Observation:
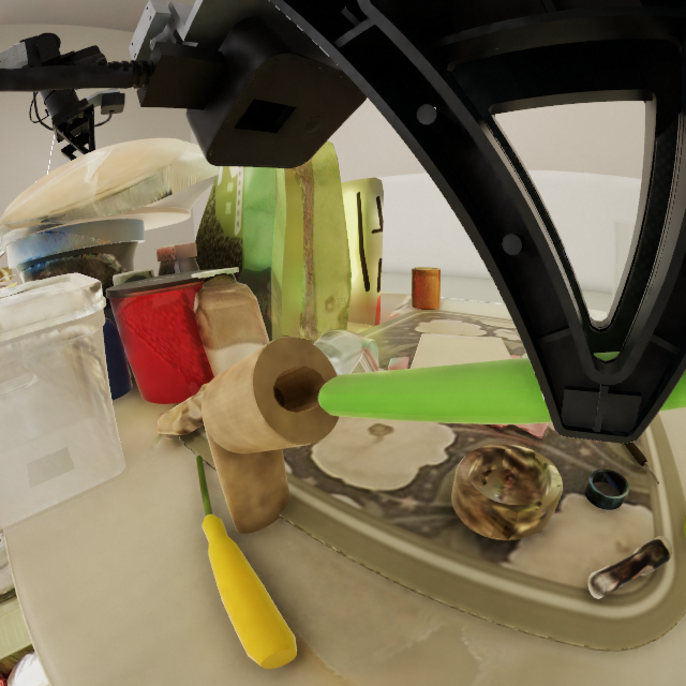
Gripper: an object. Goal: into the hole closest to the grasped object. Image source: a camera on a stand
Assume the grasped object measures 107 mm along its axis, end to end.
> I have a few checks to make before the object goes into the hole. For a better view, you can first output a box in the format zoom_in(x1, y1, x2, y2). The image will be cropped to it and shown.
zoom_in(180, 170, 540, 530)
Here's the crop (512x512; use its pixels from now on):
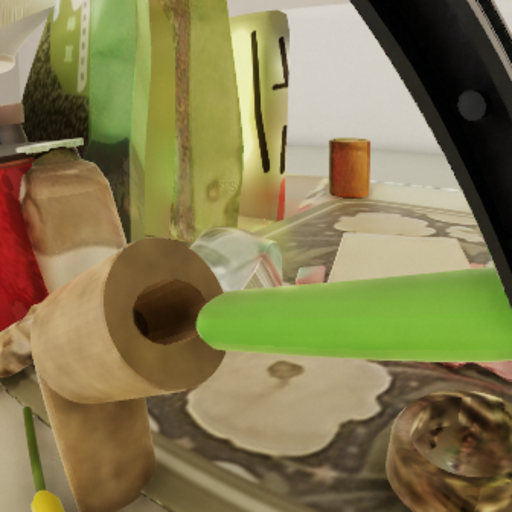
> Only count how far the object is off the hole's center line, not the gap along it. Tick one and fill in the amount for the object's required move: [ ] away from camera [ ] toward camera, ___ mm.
Toward camera, 3.6 mm
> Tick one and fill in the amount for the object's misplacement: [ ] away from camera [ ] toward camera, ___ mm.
Away from camera, 3.6 mm
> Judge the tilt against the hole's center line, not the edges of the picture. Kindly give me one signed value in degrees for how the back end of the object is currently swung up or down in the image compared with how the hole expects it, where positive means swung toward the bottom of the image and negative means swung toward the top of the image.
+13°
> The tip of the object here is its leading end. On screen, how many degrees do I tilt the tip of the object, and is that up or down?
13°, down
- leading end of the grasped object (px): (219, 319)
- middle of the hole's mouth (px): (172, 311)
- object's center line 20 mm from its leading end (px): (310, 319)
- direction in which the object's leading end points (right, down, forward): [-0.73, 0.10, 0.67]
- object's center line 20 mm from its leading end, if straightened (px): (303, 291)
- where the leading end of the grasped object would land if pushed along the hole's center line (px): (193, 328)
